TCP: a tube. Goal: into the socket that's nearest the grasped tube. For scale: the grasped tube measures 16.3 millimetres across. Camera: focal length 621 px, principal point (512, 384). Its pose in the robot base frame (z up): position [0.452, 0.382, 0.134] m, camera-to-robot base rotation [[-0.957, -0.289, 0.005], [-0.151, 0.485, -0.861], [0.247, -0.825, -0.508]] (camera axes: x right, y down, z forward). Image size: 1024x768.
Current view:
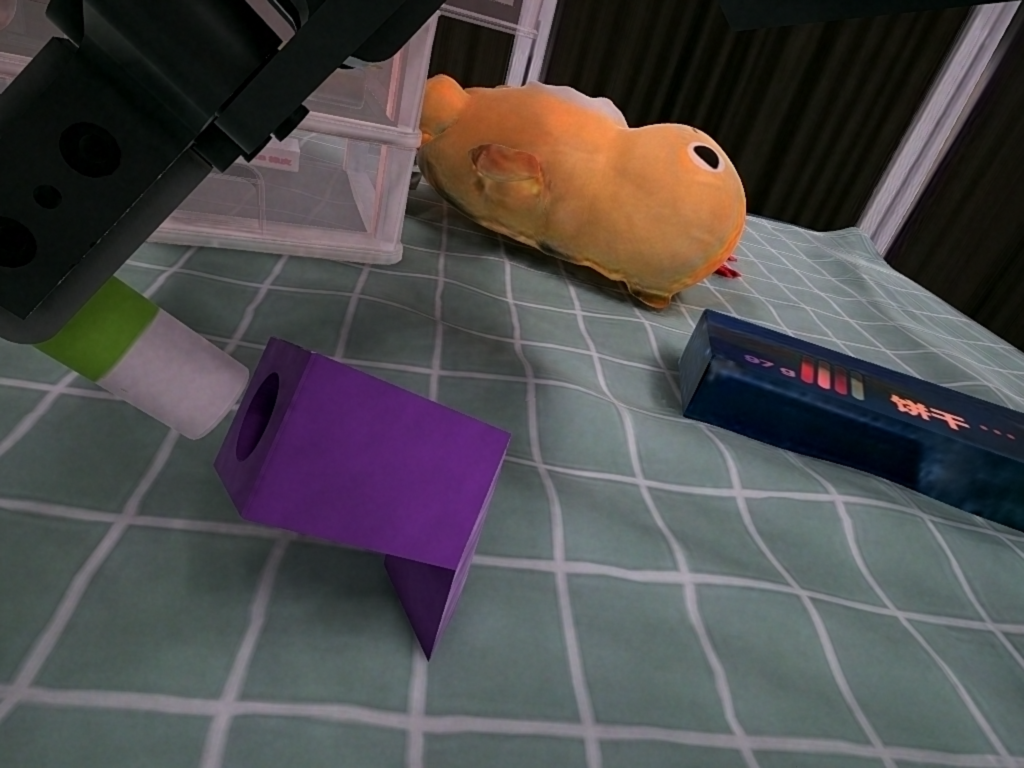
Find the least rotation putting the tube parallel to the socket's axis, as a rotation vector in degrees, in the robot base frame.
[-8, 11, 6]
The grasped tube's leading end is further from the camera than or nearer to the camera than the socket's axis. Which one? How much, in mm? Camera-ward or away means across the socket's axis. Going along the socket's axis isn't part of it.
0.0 mm
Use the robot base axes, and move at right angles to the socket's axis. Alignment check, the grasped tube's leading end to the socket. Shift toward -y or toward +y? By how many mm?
0.0 mm
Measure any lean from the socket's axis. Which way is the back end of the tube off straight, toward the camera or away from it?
Toward the camera, by 2.6°.
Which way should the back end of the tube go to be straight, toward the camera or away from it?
Away from the camera, by 2.6°.
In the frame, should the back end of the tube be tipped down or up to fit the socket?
down
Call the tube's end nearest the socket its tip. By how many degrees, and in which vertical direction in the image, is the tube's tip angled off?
14.3° down
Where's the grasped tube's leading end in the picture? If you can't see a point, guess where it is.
(222, 404)
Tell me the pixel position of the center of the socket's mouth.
(257, 416)
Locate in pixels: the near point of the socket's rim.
(269, 420)
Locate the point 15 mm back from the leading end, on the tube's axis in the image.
(147, 357)
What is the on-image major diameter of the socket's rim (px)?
97
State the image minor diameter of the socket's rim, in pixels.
24
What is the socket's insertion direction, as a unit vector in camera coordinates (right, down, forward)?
[0.75, 0.36, 0.55]
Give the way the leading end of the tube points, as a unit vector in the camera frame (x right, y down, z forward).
[0.63, 0.57, 0.53]
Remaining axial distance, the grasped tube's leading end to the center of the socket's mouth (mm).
6.7 mm
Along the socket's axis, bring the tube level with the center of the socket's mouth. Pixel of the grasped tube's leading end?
(257, 416)
